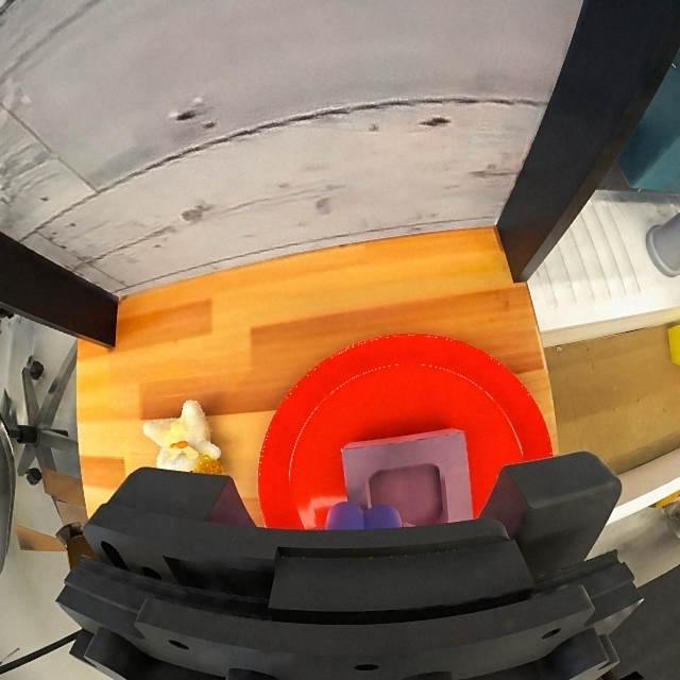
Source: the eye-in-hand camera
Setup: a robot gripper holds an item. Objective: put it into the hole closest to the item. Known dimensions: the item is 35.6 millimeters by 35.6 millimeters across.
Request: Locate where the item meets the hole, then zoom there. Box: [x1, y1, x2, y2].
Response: [240, 380, 530, 670]
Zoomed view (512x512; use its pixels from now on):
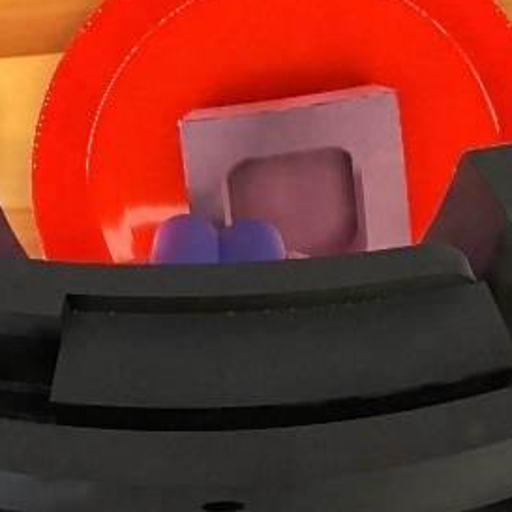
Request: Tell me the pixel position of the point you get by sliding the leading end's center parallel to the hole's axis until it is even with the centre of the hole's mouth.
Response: [217, 260]
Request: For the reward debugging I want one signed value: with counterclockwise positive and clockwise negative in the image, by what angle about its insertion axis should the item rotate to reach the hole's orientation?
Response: 13°
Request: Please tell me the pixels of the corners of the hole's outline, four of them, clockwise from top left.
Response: [218, 160], [358, 141], [370, 270], [233, 288]
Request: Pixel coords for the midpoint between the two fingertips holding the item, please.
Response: [212, 267]
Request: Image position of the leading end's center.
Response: [215, 271]
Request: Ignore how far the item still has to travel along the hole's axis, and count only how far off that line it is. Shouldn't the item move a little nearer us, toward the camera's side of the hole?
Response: Yes
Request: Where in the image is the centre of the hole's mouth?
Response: [295, 218]
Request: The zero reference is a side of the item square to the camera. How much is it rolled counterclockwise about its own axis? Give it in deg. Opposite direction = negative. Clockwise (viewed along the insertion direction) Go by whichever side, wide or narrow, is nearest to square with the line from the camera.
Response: -8
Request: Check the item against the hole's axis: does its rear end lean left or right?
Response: right
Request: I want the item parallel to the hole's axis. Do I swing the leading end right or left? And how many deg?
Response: right, 6°
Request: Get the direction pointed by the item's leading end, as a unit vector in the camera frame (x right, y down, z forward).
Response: [0.05, 0.11, 0.99]
